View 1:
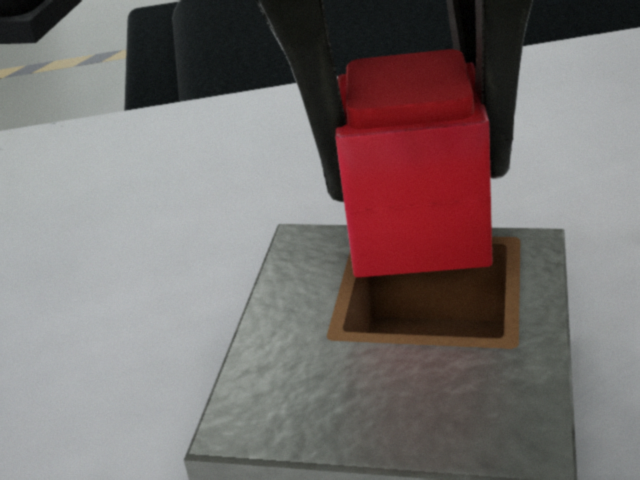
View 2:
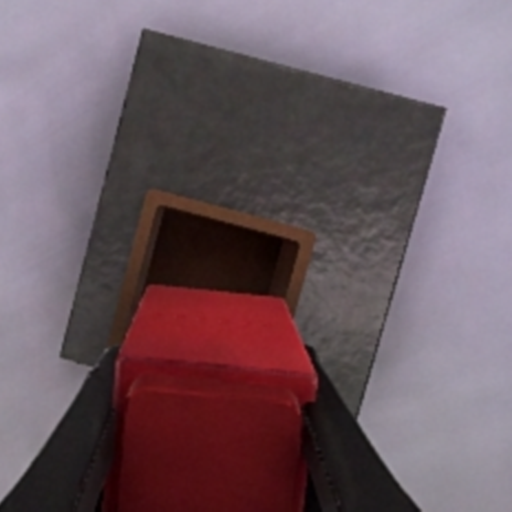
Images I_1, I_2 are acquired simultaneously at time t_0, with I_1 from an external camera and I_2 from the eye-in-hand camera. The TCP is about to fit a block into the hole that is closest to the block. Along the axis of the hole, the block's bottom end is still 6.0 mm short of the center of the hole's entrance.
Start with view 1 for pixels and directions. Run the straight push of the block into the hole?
Not yet. Roll the block 9.0° clockwise, as seen from its rear end. Move the block 2 mm to the right and 13 mm toward the viewer. Then push it straight in.

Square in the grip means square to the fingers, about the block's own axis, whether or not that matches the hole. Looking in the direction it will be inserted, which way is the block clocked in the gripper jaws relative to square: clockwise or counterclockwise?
Clockwise
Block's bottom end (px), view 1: (418, 233)
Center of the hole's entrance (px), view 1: (428, 285)
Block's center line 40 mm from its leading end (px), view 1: (406, 80)
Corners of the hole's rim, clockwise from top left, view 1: (364, 241), (507, 244), (503, 338), (341, 331)
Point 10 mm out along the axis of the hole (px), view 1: (426, 250)
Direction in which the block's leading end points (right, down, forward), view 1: [0.12, 0.82, 0.56]
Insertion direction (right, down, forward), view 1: [0.10, 0.82, 0.56]
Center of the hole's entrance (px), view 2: (210, 293)
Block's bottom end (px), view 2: (209, 359)
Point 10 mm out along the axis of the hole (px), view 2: (209, 307)
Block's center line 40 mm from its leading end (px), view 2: (207, 478)
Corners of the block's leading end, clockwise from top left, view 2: (146, 284), (285, 297), (270, 432), (133, 419)
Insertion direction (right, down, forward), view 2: [0.02, -0.05, 1.00]
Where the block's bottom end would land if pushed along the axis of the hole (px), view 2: (209, 347)
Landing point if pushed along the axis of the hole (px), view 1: (419, 253)
